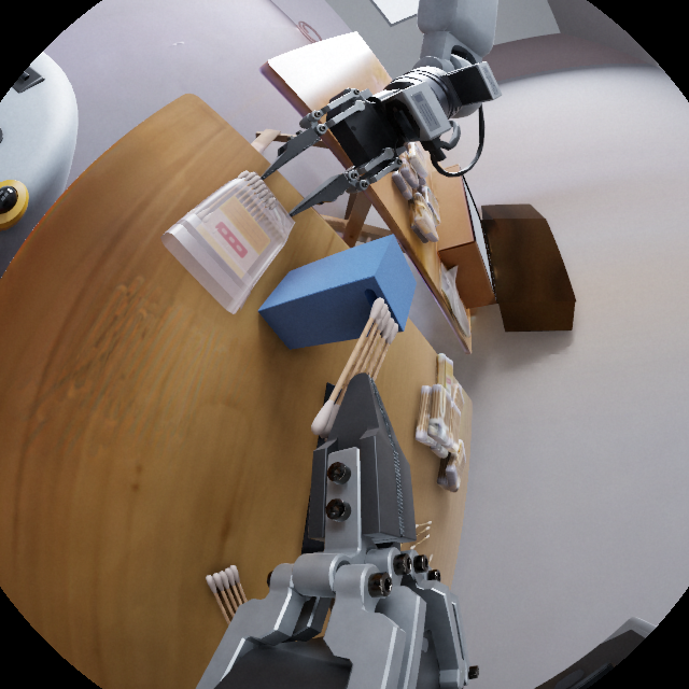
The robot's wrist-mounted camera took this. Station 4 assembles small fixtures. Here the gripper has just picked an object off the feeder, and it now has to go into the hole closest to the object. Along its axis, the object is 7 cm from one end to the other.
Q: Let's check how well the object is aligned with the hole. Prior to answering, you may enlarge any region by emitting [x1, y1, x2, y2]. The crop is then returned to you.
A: [310, 280, 450, 420]
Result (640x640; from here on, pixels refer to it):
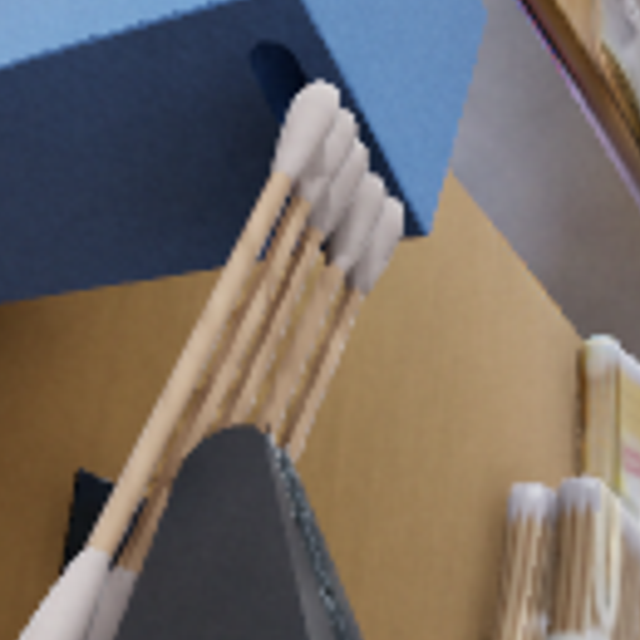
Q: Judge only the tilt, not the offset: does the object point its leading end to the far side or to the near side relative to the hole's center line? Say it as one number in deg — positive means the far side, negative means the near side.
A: -3
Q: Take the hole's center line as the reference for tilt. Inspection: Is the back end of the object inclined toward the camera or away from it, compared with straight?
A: The back end is inclined 3° away from the camera.
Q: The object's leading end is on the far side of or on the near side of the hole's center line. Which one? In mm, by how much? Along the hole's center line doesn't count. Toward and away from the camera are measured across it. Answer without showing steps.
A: Near side, 3 mm
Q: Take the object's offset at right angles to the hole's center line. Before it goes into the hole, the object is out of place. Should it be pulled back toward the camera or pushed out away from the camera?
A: Pushed out
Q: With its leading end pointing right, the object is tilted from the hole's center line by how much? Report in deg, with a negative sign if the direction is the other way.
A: 3
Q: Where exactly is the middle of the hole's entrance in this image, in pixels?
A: [303, 121]
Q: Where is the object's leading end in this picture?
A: [358, 146]
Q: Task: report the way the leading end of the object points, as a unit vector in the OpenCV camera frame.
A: [0.39, -0.73, 0.57]
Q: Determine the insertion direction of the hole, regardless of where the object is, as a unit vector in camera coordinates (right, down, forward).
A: [0.33, -0.71, 0.62]
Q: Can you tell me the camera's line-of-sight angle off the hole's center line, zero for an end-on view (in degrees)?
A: 42 degrees
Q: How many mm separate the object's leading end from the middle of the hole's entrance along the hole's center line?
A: 4 mm
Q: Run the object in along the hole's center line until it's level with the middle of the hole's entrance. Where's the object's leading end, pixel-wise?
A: [366, 123]
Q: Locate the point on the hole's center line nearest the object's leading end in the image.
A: [293, 144]
